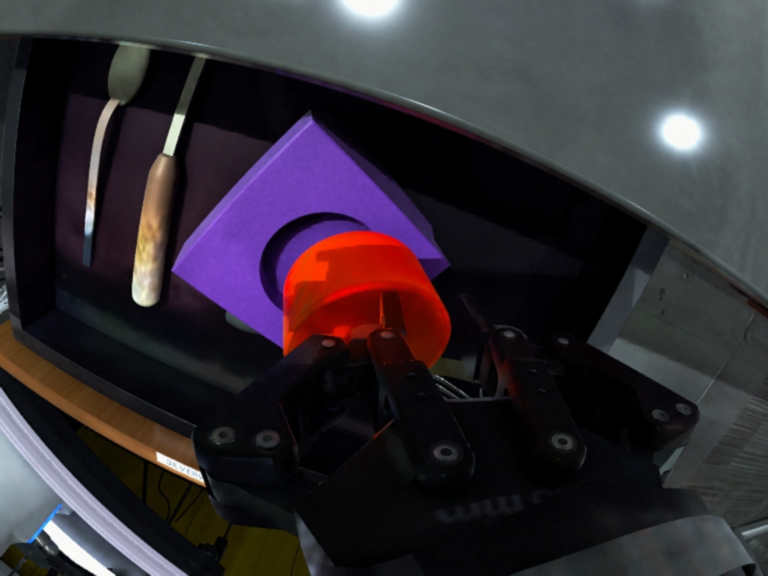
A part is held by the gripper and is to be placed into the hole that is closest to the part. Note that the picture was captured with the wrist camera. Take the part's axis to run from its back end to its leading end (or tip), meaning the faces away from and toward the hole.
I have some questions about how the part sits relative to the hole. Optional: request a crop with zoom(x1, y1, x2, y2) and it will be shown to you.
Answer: zoom(220, 70, 550, 400)
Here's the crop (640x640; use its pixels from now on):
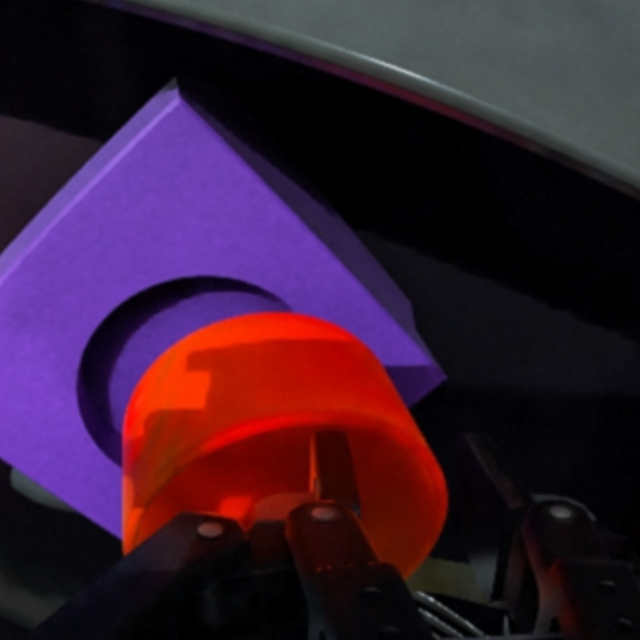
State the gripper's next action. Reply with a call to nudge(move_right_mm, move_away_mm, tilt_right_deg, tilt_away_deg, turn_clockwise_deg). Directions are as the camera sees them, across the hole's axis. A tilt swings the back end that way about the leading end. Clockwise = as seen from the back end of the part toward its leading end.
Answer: nudge(-11.4, 5.1, -1, -7, 0)
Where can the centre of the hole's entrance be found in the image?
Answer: (201, 391)
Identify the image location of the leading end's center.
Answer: (258, 421)
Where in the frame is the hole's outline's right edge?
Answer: (323, 368)
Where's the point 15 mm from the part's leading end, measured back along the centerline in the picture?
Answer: (271, 471)
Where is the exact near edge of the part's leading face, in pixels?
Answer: (241, 310)
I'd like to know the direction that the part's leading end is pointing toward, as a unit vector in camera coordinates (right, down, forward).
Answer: [-0.23, -0.65, 0.73]
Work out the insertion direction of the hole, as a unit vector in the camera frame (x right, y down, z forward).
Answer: [-0.20, -0.56, 0.81]
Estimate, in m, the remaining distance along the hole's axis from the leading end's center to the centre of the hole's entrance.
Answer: 0.024 m
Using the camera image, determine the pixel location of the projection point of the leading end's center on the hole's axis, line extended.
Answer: (209, 450)
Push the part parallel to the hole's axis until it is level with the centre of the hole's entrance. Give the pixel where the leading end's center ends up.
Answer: (244, 364)
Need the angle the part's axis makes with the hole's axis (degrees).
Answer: 7.1
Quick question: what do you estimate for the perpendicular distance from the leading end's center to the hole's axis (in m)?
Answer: 0.012
